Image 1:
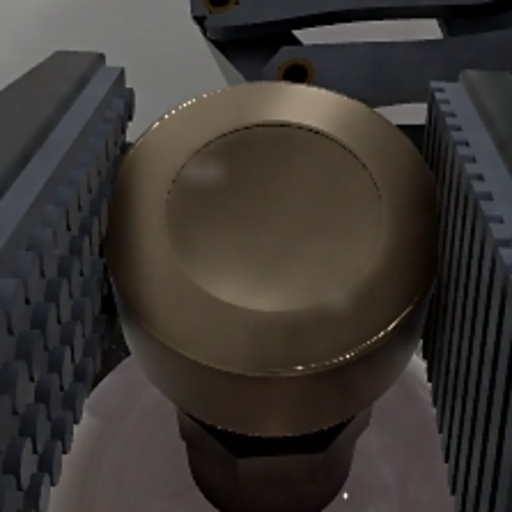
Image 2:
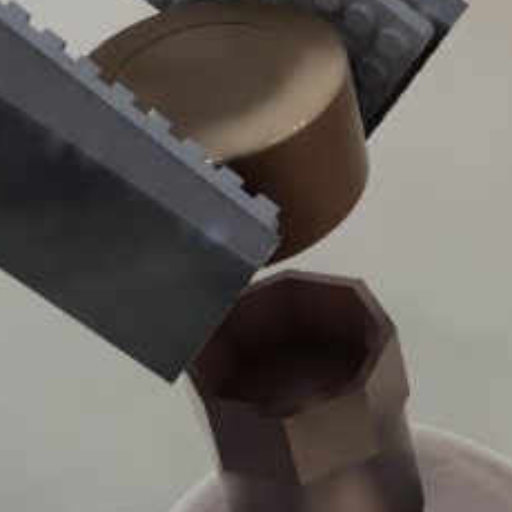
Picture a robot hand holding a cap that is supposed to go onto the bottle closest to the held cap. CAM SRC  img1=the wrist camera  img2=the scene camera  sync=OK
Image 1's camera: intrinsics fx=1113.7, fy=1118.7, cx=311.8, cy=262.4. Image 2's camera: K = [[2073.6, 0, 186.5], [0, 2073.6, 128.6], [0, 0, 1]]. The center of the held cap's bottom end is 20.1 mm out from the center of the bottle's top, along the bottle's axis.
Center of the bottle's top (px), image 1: [274, 360]
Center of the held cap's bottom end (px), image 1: [273, 294]
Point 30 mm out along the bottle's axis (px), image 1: [280, 219]
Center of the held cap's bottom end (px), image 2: [229, 189]
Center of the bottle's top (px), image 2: [284, 341]
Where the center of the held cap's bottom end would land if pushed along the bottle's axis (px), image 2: [268, 334]
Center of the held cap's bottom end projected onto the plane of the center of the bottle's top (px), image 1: [270, 379]
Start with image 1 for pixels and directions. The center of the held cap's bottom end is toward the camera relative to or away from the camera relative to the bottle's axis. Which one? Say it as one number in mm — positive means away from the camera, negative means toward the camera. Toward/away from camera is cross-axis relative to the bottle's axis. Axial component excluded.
-2
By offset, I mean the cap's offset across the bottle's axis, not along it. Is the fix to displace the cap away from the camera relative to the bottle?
Yes
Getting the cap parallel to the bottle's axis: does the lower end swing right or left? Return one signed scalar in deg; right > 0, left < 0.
-1
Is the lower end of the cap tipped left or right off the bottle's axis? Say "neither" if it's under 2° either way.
neither
